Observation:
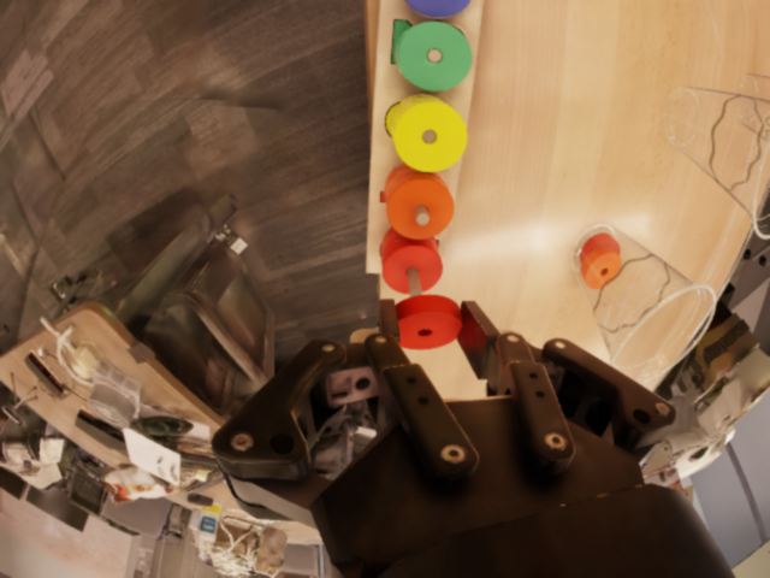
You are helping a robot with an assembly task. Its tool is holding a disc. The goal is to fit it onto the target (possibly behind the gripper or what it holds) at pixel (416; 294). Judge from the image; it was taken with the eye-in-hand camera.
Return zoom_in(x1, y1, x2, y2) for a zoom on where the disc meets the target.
zoom_in(360, 230, 490, 360)
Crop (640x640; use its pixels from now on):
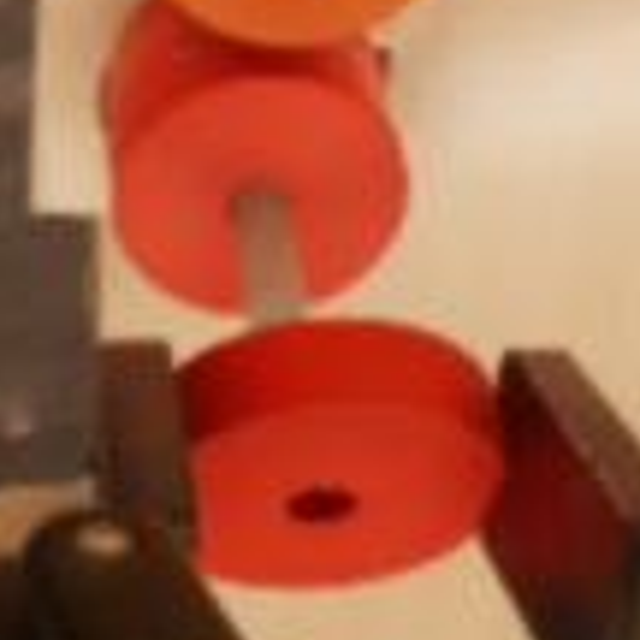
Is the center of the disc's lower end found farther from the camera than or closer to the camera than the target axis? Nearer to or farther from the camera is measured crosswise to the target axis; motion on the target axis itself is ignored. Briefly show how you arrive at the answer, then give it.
Leading end at [317, 421], target at [277, 316]
Gap along the axis ≈ 20.6 mm
Pushed straight on, it lands at [293, 294]
Its miss has a component of 19.2 px closer to the camera
Scale that way ≈ 6.8 px/mm
Offset = 19.2 / 6.8 = 2.8 mm
Final answer: Closer
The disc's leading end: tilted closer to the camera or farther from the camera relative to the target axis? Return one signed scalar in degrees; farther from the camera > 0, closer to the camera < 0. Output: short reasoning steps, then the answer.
Leading end at [317, 421]
10 mm back along its center line: [326, 505]
If it were straight, that would be at [329, 491]
The difference has a component of 16.0 px farther from the camera
At about 6.9 px/mm, that's 16.0 / 6.9 = 2.3 mm
Its back end leans asin(2.3 / 10) = 13° that way, so its leading end points closer to the camera
Final answer: -13
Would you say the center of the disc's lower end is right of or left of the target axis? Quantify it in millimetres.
Right, 2.3 mm
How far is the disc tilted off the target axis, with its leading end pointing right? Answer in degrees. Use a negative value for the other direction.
3
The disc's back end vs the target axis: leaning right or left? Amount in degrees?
Left, 3 degrees
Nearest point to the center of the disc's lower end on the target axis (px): [298, 444]
